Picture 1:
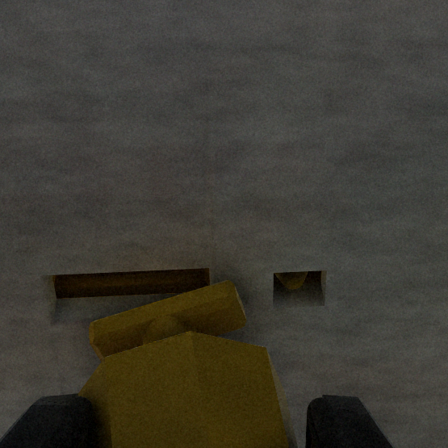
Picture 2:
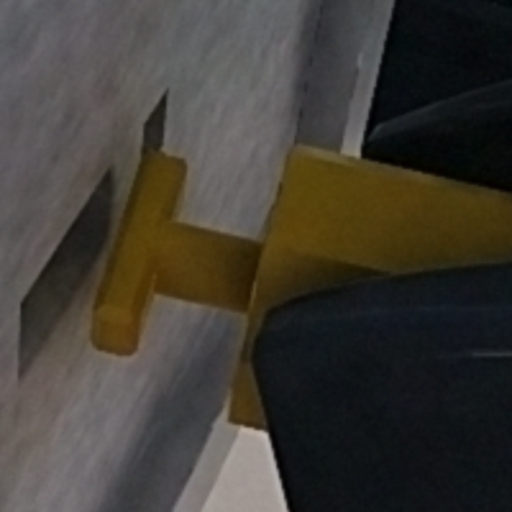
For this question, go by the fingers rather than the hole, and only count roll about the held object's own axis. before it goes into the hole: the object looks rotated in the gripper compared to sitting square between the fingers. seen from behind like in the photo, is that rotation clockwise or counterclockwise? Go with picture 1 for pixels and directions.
counterclockwise
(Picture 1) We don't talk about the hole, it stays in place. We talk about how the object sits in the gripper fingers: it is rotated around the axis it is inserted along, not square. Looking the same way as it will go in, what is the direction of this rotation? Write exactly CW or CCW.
CCW
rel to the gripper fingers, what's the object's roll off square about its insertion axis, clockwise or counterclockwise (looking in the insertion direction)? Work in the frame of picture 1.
counterclockwise
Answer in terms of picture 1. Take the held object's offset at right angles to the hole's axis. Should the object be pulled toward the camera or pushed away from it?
pushed
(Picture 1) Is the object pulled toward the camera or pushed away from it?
pulled
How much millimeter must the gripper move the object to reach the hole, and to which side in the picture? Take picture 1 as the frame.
5 mm to the left
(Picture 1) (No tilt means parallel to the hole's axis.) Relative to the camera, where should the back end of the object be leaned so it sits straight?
Toward the camera
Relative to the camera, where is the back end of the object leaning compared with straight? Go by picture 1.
Away from the camera
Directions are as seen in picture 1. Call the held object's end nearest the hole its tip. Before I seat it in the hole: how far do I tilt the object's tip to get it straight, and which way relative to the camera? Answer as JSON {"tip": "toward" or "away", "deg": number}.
{"tip": "away", "deg": 2}
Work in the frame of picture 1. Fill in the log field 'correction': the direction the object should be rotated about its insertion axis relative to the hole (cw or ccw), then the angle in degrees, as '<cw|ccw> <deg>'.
cw 14
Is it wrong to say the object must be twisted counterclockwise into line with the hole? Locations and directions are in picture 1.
Yes
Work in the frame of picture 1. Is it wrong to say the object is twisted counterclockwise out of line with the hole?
No
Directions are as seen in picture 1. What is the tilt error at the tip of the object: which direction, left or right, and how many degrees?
Left, 7°
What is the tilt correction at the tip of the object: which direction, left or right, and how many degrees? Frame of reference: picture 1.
Right, 7°
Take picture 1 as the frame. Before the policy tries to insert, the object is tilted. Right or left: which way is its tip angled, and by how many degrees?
Left, 7 degrees
